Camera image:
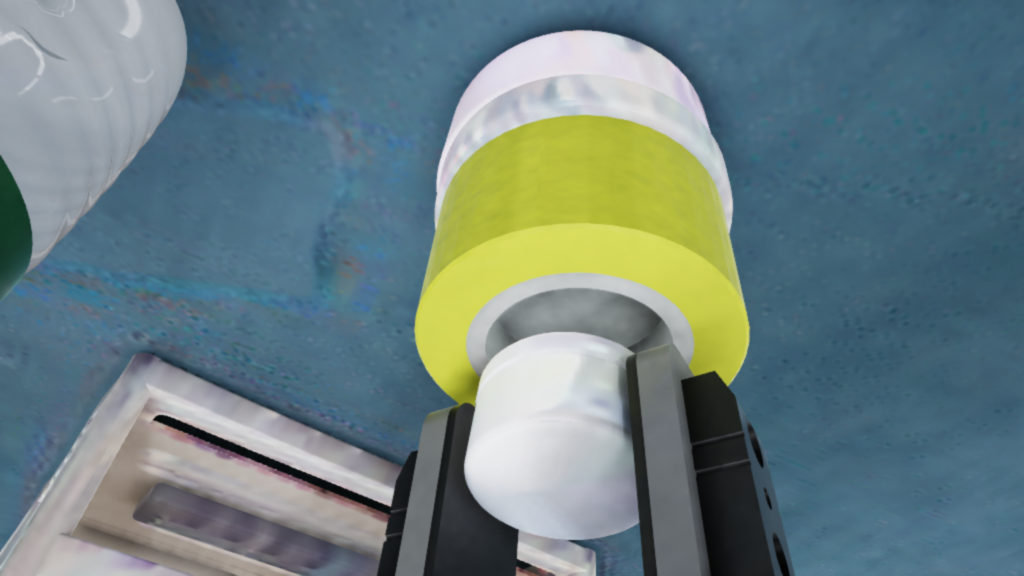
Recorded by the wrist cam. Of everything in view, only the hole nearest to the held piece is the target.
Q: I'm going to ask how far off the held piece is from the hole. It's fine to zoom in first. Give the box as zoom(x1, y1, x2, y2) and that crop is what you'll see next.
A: zoom(370, 206, 740, 576)
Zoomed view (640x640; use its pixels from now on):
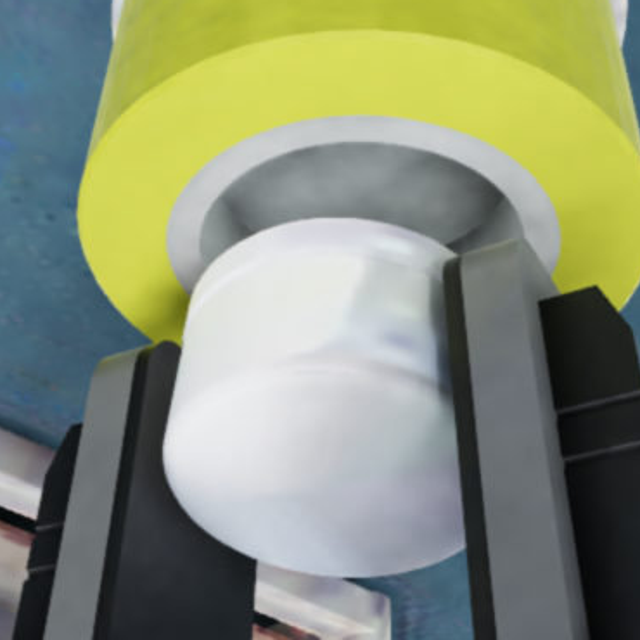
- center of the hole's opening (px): x=359, y=253
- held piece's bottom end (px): x=342, y=323
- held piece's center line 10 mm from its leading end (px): x=337, y=405
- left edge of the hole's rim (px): x=199, y=249
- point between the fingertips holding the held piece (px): x=343, y=406
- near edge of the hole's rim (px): x=362, y=138
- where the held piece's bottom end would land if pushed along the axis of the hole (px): x=342, y=280
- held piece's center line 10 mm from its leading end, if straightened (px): x=340, y=411
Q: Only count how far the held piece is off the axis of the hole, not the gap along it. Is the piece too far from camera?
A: Yes
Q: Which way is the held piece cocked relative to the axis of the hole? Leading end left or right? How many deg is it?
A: 1° right
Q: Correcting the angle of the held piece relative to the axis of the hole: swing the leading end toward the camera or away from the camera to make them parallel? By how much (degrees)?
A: 6° toward
